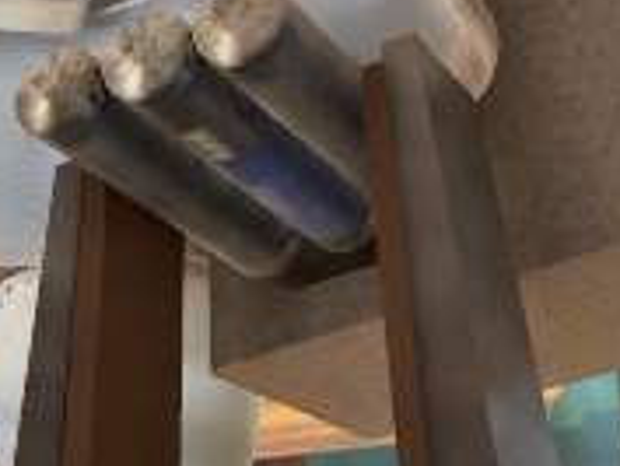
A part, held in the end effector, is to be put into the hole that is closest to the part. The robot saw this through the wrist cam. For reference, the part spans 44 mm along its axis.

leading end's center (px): (350, 216)
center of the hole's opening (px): (368, 224)
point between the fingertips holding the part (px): (266, 140)
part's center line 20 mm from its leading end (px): (265, 149)
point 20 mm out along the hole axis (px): (289, 171)
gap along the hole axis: 12.9 mm
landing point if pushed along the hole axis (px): (398, 248)
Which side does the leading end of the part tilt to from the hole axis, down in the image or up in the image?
down
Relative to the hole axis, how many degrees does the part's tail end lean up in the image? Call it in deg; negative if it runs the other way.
2
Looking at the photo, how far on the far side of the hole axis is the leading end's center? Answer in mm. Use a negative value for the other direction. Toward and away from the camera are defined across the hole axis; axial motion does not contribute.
-6.0
